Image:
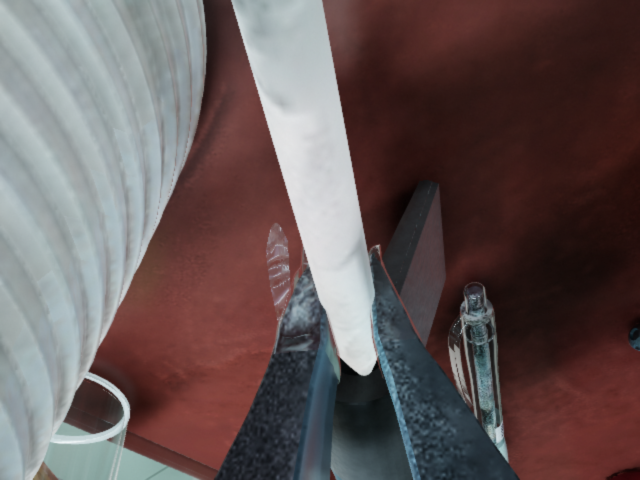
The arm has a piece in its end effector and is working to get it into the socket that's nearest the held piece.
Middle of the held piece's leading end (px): (364, 367)
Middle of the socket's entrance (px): (358, 350)
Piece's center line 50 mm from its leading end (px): (328, 218)
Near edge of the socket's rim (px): (363, 374)
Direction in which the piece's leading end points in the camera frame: [0.15, 0.59, 0.79]
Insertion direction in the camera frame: [0.17, 0.70, 0.69]
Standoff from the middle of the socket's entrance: 2 mm
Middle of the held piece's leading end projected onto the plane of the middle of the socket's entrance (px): (365, 374)

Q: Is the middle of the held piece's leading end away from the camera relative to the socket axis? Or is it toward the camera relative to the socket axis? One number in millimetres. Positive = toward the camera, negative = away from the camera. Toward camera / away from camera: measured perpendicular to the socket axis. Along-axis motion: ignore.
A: 6

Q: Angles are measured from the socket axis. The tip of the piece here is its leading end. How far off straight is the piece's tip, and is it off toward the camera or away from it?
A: 9°, away from the camera

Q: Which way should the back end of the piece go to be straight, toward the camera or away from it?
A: Away from the camera, by 9°.

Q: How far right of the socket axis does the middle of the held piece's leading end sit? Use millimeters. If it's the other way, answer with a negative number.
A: 0
